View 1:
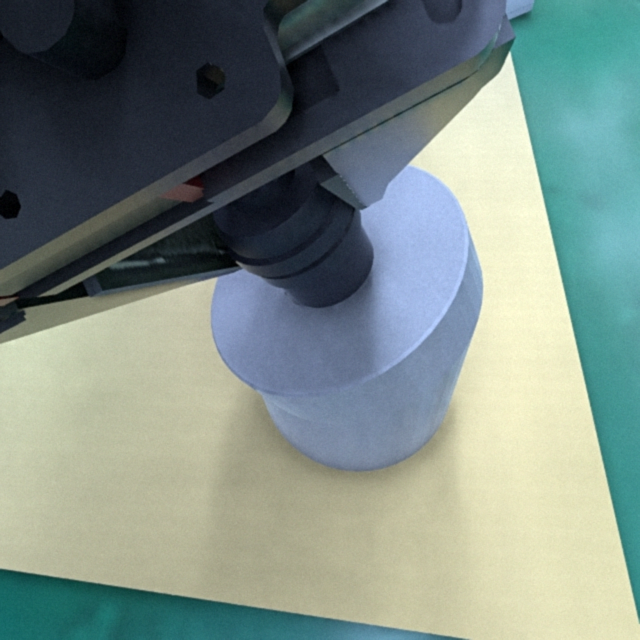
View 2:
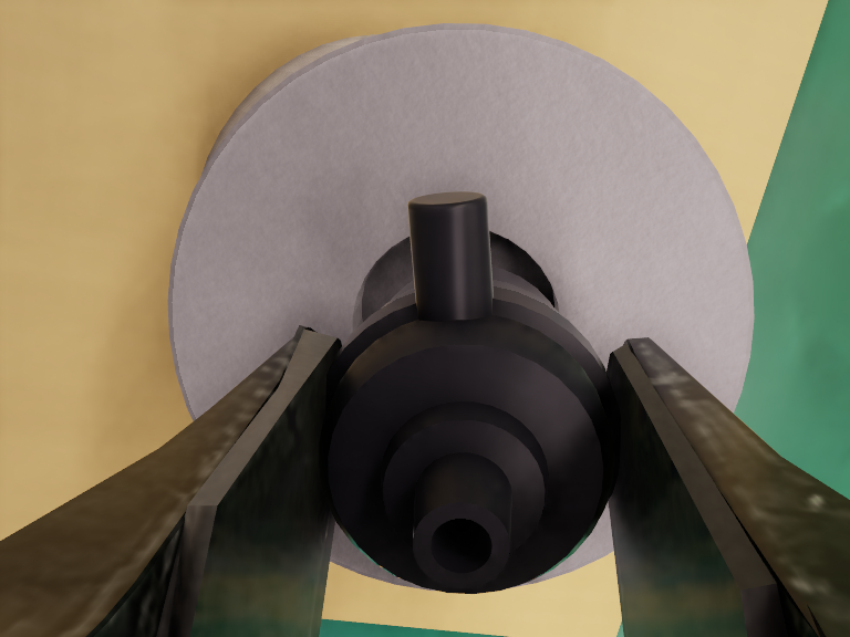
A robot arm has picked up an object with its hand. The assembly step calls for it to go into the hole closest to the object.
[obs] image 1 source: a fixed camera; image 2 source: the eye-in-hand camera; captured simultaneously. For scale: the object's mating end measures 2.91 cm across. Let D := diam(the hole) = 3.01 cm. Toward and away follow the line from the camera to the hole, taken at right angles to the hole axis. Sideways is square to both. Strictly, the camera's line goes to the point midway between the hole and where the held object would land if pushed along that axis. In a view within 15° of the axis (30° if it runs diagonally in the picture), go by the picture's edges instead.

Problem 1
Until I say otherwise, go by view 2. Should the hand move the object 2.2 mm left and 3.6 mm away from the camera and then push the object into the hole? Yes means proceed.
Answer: No. That move goes the wrong way. Tilt the object's back end 4° toward the camera, pivoting on its leading end. Shift the object 2.2 mm left and 3.6 mm toward the camera. Then push it straight in.
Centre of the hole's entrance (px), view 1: [324, 264]
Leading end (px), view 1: [328, 264]
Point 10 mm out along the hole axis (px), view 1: [309, 245]
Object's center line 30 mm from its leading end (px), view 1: [276, 200]
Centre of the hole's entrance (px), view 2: [455, 329]
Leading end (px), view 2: [469, 360]
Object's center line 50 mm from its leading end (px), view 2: [461, 543]
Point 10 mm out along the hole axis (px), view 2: [454, 347]
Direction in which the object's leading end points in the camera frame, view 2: [0.06, -0.30, 0.95]
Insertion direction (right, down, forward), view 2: [0.06, -0.24, 0.97]
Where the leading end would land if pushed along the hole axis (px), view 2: [469, 354]
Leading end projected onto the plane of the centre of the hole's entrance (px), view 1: [332, 271]

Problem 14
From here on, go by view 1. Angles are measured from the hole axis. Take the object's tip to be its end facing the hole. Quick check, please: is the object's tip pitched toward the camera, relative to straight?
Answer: No

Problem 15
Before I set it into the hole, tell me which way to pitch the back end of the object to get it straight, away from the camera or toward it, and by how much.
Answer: Away from the camera by 3°
